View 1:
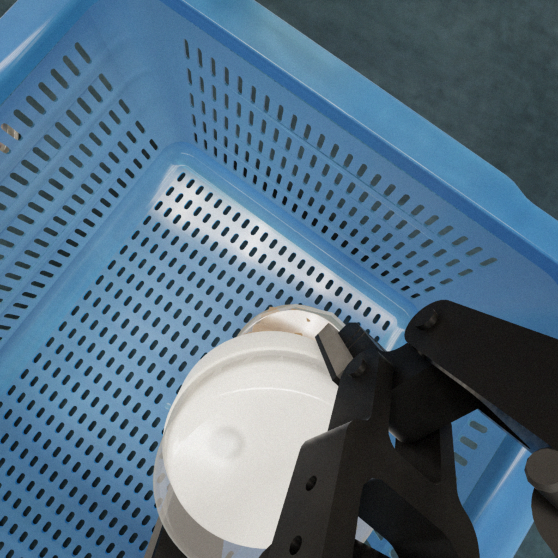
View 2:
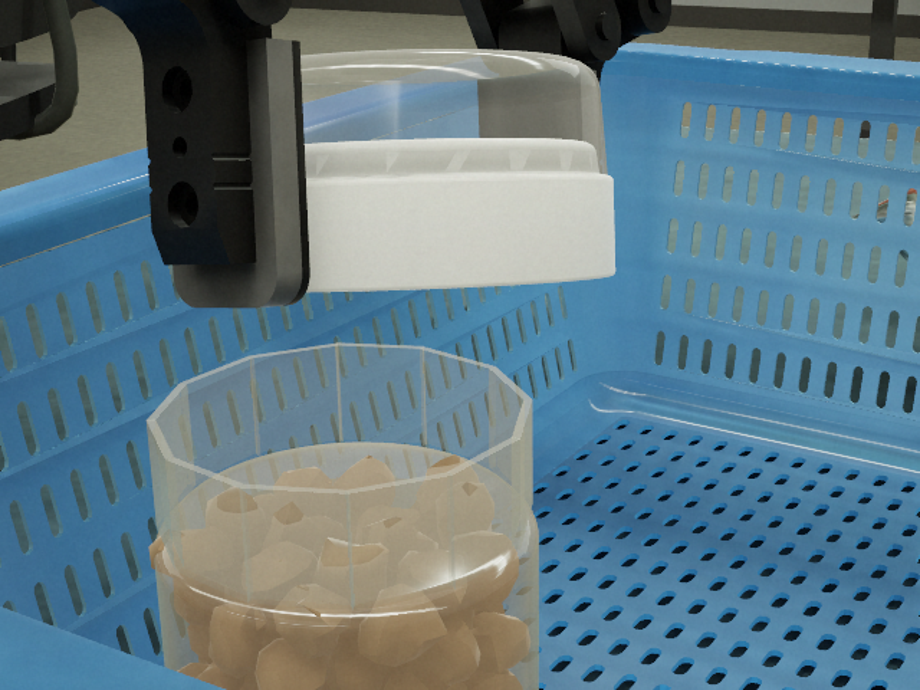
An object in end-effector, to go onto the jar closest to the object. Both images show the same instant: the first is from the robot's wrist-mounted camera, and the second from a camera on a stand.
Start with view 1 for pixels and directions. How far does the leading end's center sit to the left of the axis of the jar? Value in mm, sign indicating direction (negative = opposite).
+11.5
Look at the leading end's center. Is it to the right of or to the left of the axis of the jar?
left
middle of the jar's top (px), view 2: (341, 409)
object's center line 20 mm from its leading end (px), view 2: (402, 159)
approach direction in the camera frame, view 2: [0.02, 0.94, 0.35]
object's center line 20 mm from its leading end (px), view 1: (271, 458)
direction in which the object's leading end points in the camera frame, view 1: [-0.03, -0.17, 0.99]
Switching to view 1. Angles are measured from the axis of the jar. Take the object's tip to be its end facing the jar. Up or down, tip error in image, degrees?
Up 16°
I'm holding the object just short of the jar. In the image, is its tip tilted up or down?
Up
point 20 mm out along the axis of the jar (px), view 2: (336, 291)
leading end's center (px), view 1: (270, 422)
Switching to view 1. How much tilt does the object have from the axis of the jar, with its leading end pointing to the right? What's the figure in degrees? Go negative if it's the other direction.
0
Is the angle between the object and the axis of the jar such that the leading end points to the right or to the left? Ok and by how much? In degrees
0°
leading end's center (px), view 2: (406, 281)
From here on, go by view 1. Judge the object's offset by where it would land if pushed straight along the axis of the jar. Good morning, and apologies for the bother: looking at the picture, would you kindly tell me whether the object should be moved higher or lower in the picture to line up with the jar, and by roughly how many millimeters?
Higher, by 12.3 mm
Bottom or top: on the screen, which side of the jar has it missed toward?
bottom
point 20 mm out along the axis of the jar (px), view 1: (302, 388)
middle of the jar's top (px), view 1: (297, 379)
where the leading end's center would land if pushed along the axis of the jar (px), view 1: (269, 410)
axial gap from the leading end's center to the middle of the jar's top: 17.3 mm
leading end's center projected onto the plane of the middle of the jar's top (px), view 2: (409, 378)
